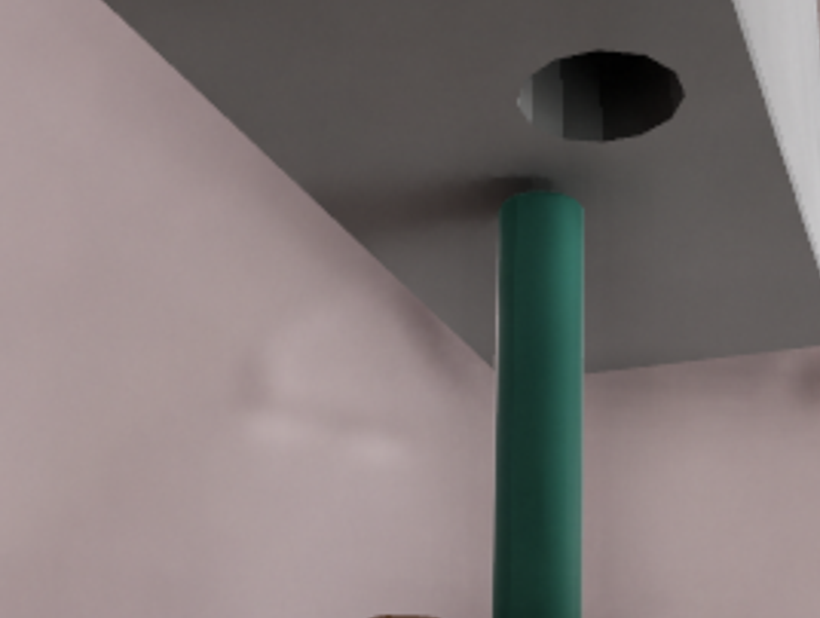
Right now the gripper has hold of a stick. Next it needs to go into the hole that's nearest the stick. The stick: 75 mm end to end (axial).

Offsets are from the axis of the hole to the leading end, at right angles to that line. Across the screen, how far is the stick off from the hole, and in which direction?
3.3 mm to the left

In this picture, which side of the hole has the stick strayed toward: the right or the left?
It has strayed toward the left.

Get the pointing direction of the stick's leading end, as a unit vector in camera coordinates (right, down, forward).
[0.02, -0.98, 0.22]

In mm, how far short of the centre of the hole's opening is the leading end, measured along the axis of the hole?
1.1 mm

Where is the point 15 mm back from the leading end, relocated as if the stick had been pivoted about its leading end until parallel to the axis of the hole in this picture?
(542, 448)

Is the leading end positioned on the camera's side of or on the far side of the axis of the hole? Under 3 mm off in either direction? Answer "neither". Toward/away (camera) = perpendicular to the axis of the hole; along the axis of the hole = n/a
far side

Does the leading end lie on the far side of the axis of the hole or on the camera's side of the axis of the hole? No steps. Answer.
far side

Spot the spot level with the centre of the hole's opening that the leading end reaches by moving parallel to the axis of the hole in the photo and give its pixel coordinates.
(541, 188)

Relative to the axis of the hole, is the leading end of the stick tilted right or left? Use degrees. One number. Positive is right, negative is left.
1

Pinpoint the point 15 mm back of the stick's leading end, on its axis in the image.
(538, 455)

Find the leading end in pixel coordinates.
(541, 204)

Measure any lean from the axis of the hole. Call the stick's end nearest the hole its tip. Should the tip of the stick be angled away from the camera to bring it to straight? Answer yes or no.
yes

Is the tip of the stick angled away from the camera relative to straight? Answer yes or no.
no

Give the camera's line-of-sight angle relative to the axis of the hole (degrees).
58
